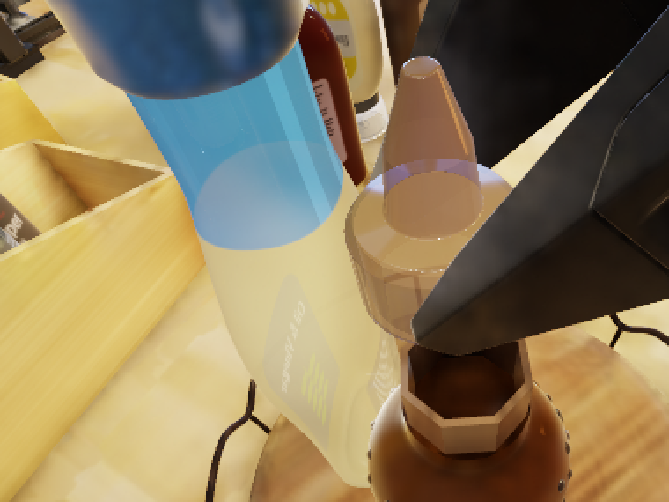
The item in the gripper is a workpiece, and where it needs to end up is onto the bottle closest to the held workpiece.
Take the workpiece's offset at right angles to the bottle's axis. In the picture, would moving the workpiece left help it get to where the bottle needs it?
No
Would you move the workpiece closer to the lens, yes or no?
Yes
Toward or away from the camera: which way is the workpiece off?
Away from the camera
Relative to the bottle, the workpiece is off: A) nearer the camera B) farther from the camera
B
